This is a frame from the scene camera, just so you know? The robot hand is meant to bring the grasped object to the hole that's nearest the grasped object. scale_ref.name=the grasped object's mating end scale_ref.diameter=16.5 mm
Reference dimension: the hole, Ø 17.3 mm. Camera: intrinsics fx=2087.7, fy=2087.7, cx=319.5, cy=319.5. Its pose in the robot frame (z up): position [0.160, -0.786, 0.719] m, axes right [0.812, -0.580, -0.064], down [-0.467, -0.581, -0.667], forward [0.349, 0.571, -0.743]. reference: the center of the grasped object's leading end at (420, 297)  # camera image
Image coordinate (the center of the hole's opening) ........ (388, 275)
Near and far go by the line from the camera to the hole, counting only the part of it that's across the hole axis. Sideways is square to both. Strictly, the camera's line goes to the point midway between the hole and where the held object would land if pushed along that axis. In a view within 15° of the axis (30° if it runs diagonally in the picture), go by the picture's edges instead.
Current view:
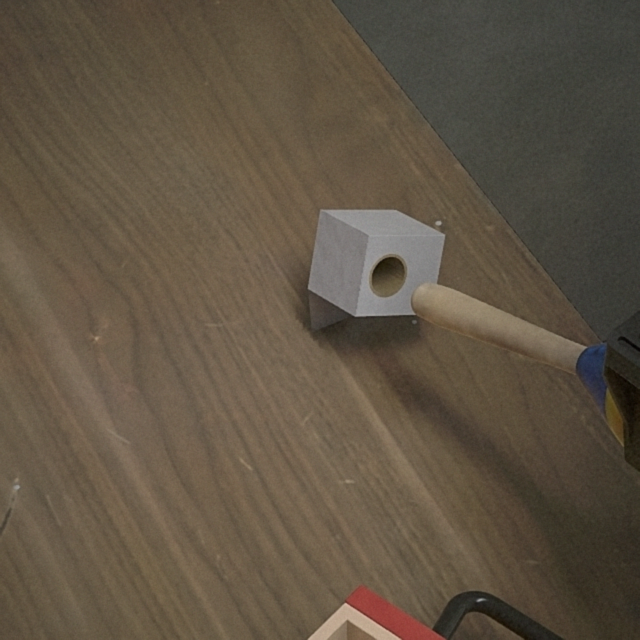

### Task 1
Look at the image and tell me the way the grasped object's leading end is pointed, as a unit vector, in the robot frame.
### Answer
[-0.12, 0.94, -0.33]
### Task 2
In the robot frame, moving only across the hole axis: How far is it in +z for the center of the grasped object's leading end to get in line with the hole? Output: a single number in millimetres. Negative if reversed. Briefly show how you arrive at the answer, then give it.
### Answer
Move down in the image ≈ -1.5 mm, along [-0.79, -0.21, -0.58]
Move away from the camera ≈ 4.7 mm, along [0.62, -0.27, -0.74]
z: -1.5 × -0.58 + 4.7 × -0.74 = -2.6 mm
=> -2.6
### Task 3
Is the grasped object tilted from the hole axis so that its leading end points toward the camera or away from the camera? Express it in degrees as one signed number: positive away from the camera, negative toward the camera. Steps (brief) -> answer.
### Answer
If it were straight, the grasped object would be seen about 40° from end-on
It's seen about 45° from end-on
Its tail end leans 45 - 40 = 5° away from the camera, so its leading end points toward the camera
=> -5
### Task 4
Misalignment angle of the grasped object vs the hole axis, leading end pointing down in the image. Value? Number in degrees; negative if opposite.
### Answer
5
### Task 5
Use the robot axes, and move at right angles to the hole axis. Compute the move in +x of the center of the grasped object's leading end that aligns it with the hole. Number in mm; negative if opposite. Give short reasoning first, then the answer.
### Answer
Move down in the image ≈ -1.5 mm, along [-0.79, -0.21, -0.58]
Move away from the camera ≈ 4.7 mm, along [0.62, -0.27, -0.74]
x: -1.5 × -0.79 + 4.7 × 0.62 = 4.1 mm
=> 4.1
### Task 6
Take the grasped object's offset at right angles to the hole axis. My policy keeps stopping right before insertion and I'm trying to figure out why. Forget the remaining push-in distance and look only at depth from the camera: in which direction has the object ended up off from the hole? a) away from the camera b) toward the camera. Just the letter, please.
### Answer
b
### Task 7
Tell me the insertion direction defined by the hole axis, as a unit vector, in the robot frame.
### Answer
[0.00, 0.94, -0.34]
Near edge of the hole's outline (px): (374, 268)
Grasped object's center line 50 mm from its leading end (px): (501, 329)
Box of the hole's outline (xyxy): [371, 256, 404, 294]
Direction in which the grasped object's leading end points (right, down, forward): [-0.62, -0.27, 0.74]
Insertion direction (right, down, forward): [-0.52, -0.32, 0.79]
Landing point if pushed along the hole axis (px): (379, 274)
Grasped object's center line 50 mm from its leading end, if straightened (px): (490, 336)
